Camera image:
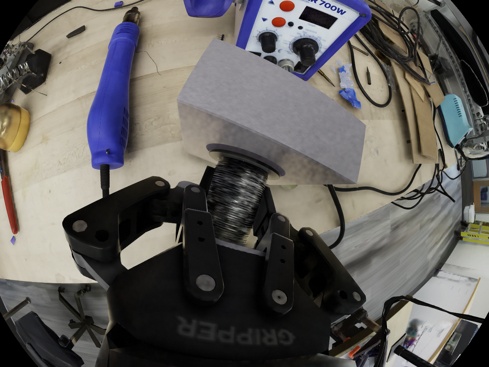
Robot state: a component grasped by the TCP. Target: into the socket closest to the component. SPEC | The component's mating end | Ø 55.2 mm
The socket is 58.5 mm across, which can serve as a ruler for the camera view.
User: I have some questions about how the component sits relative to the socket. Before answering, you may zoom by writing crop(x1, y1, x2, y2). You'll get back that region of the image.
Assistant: crop(140, 90, 310, 260)
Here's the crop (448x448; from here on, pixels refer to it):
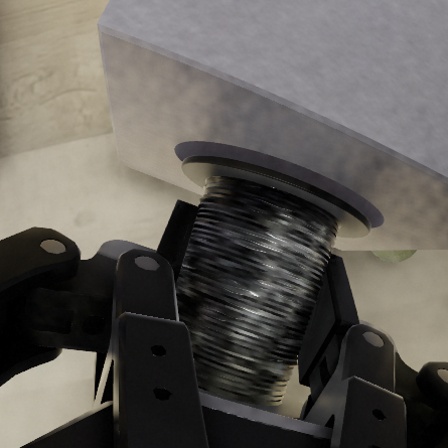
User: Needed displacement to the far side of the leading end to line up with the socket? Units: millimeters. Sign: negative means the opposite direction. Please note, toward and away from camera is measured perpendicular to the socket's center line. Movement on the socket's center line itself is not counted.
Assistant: -6.3
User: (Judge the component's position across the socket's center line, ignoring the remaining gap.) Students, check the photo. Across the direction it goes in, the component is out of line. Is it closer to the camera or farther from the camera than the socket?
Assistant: Farther
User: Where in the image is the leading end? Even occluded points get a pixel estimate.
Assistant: x=276, y=196
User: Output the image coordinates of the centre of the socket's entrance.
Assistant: x=277, y=189
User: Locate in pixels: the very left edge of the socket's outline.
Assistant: x=175, y=153
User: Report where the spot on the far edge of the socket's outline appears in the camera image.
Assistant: x=271, y=207
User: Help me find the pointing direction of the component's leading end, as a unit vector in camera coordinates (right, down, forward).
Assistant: [0.33, -0.94, 0.11]
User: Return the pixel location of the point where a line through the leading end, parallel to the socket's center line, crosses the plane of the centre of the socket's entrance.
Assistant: x=277, y=193
